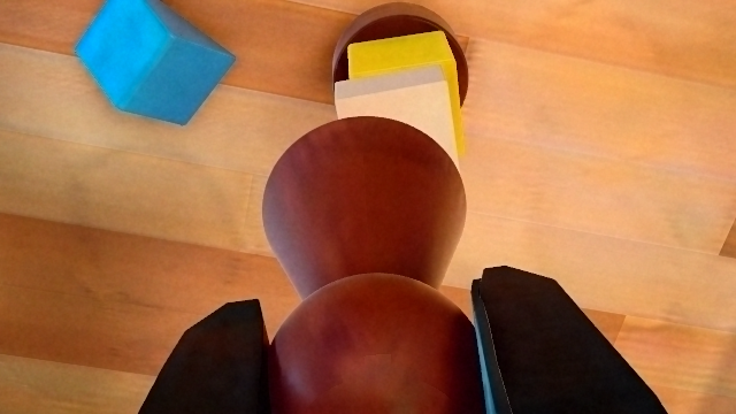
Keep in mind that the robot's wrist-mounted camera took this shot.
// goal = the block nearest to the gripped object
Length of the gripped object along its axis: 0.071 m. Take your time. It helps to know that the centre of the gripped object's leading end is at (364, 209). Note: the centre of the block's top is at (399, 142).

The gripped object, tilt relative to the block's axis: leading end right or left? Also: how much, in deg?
1 degree left
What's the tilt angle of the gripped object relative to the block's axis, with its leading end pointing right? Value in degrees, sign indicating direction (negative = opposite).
-1
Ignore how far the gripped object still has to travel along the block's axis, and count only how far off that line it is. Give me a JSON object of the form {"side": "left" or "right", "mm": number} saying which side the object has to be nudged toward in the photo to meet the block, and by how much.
{"side": "right", "mm": 9.5}
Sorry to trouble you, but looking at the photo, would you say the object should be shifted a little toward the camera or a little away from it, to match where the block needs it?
away
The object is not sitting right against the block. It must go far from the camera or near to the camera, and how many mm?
Far from the camera, by 10.0 mm.
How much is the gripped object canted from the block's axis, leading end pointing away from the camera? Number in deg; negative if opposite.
1
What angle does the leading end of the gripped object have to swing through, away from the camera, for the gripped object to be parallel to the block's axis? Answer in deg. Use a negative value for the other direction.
-1
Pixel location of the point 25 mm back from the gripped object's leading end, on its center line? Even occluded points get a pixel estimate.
(370, 275)
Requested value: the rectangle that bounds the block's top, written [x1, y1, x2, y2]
[333, 79, 462, 201]
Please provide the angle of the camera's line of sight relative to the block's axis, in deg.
23
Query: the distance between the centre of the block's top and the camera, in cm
21.9 cm
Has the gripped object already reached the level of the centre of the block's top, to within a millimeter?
no
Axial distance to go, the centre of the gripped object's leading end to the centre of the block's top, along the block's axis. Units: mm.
53.1 mm
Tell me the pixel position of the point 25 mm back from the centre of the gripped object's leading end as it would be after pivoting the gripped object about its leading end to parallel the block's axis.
(368, 278)
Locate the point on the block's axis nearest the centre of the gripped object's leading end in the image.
(417, 247)
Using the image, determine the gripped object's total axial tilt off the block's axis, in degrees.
1
